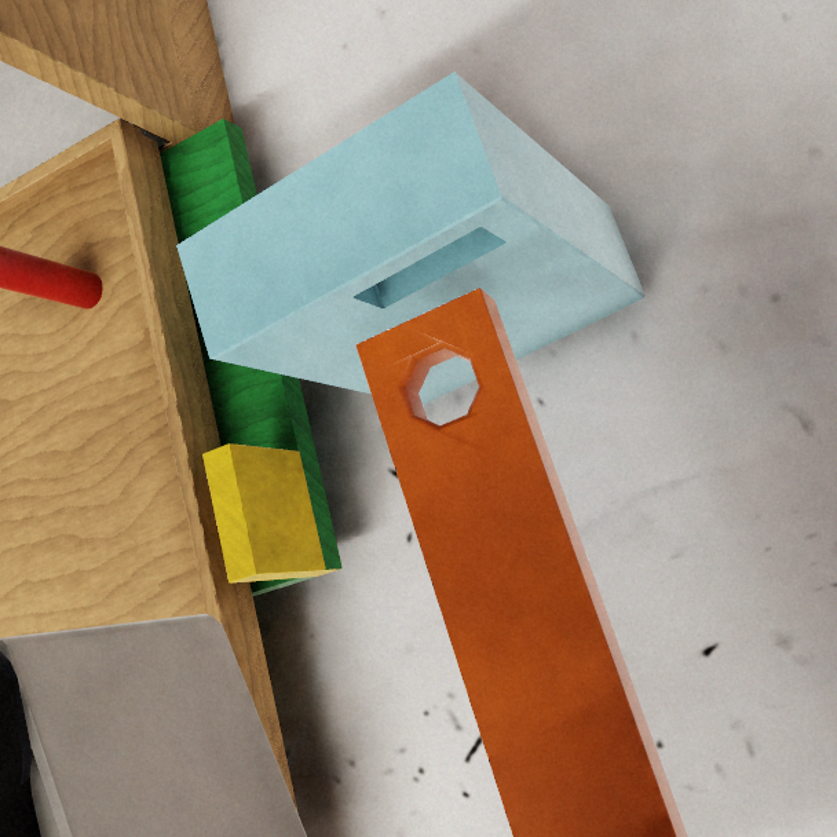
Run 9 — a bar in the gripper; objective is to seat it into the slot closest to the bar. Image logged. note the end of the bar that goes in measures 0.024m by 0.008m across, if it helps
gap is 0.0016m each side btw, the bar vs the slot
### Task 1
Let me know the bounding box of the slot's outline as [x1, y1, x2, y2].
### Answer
[351, 226, 507, 308]
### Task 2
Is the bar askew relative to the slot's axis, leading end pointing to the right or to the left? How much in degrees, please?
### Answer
0°
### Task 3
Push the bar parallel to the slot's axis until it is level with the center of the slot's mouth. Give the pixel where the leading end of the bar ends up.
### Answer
x=405, y=266
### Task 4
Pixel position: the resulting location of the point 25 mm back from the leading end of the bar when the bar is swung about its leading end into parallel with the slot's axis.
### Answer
x=471, y=455
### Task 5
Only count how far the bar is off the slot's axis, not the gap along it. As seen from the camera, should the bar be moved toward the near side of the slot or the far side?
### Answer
far
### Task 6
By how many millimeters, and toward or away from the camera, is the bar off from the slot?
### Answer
5.3 mm toward the camera.
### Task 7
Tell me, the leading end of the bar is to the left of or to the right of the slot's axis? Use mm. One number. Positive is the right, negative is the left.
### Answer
-3.8
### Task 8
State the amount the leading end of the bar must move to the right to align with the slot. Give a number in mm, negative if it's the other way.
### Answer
3.8
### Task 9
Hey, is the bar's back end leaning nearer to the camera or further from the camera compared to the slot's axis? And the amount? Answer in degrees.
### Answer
1° nearer
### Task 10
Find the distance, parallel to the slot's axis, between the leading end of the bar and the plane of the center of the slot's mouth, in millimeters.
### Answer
10.8 mm
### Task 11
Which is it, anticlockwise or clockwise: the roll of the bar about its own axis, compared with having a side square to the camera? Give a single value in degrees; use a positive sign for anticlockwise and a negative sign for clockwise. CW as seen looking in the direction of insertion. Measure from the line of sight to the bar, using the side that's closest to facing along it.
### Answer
16
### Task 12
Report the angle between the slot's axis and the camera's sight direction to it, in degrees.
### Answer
67
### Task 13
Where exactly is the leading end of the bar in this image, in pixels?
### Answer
x=424, y=321
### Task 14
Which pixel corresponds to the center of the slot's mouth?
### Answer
x=429, y=269
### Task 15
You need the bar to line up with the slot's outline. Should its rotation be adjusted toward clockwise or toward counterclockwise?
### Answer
It should be adjusted toward counterclockwise.
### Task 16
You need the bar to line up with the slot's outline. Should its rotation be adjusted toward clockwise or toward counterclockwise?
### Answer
It should be adjusted toward counterclockwise.
